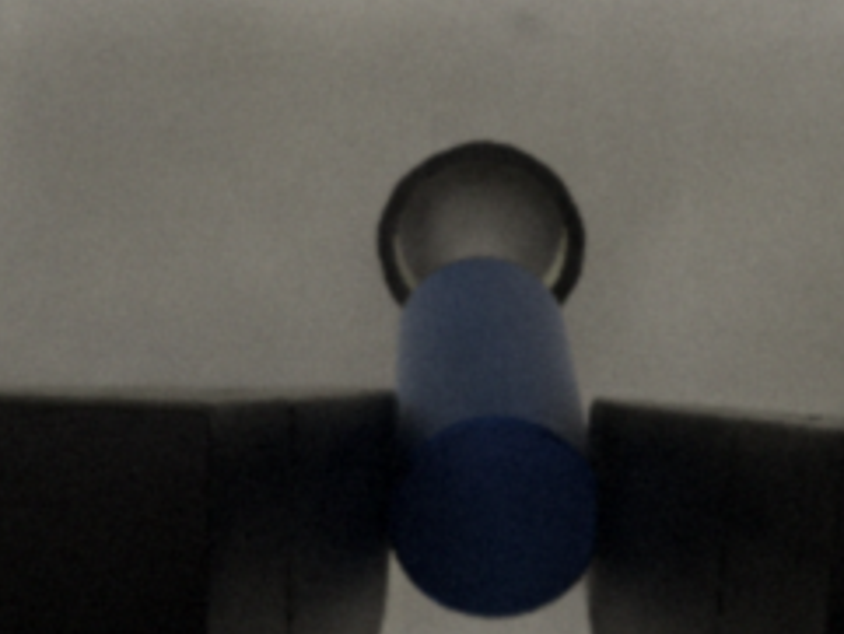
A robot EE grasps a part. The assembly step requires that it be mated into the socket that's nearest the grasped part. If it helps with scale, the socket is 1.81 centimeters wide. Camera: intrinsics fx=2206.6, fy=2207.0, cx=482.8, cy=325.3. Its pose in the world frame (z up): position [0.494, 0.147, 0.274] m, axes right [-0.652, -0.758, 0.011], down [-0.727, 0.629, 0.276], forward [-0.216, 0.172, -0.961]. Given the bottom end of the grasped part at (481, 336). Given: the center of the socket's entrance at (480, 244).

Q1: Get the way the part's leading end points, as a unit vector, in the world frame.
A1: [0.01, 0.01, -1.00]
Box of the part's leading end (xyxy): [397, 255, 565, 416]
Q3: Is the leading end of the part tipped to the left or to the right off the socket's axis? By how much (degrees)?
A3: Left, 1°
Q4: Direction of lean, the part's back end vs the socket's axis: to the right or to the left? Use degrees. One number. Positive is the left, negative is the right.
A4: -1
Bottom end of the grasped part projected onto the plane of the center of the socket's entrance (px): (479, 267)
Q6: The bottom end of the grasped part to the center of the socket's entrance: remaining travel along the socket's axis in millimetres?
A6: Can't tell exactly from nearly end-on: probably 8 to 33 mm. A look from the side would help.
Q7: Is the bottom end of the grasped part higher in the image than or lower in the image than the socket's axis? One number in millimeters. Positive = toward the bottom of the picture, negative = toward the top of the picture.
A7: 2.5
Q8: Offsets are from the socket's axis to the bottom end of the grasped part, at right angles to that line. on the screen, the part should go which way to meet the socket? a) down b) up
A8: b
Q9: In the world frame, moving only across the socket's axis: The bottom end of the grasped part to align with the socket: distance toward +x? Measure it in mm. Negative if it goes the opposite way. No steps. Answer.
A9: 1.8
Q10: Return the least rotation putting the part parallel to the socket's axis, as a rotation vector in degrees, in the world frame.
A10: [-1, 0, 0]
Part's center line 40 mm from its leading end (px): (492, 481)
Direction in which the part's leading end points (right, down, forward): [-0.02, -0.27, 0.96]
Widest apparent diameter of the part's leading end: 168 px
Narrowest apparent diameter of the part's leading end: 160 px
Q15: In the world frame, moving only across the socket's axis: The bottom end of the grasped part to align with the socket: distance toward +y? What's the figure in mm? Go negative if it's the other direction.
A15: -1.8
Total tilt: 1°
